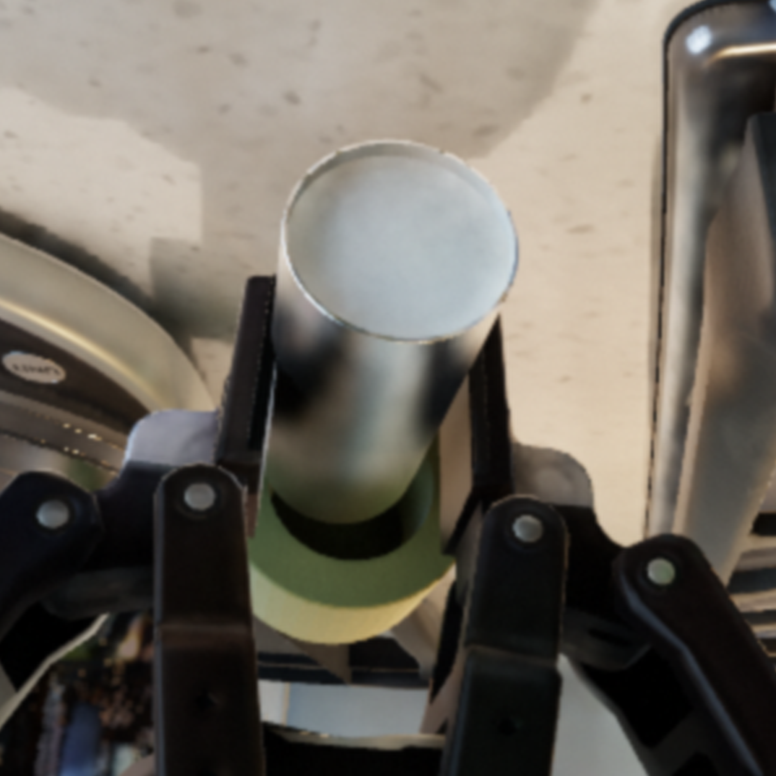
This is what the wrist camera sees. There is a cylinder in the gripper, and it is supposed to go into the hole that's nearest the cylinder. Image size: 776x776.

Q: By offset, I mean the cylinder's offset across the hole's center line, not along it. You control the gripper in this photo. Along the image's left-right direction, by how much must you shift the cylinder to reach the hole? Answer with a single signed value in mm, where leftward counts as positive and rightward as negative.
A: -4.4 mm
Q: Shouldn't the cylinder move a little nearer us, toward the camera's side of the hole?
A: Yes
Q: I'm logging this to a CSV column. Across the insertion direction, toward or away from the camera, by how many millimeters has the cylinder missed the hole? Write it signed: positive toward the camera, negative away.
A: -4.9
